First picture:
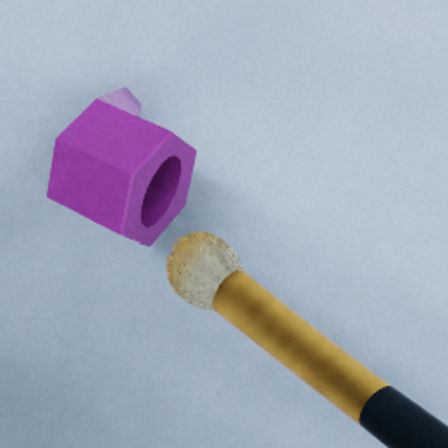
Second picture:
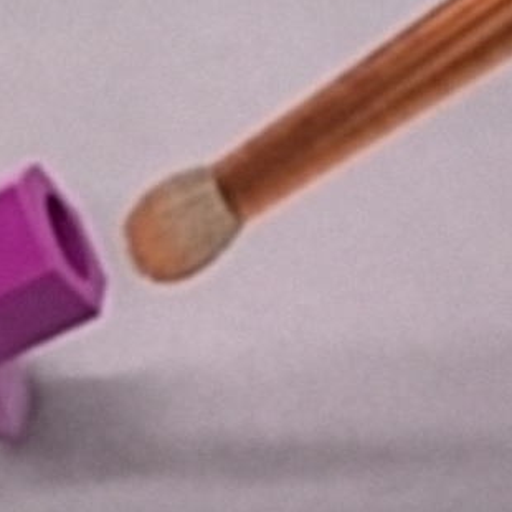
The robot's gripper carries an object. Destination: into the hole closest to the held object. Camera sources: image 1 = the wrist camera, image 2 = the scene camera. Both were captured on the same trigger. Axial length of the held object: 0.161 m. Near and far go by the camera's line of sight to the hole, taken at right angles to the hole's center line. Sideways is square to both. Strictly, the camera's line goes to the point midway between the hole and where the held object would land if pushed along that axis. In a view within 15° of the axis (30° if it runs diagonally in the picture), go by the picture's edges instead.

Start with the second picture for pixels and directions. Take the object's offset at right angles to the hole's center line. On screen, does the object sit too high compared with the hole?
No

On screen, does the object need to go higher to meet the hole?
Yes

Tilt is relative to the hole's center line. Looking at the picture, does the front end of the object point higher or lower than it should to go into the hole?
lower

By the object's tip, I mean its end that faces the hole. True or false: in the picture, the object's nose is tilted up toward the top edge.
False

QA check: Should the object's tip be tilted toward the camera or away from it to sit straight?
The tip should be tilted 21° toward the camera.

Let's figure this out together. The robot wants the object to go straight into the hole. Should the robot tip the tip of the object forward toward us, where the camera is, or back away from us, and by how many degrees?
Forward toward us, 21 degrees.

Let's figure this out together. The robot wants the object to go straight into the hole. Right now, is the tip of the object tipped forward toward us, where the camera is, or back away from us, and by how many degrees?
Back away from us, 21 degrees.

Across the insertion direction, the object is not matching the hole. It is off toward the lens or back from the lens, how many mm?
Toward the lens, 5.2 mm.
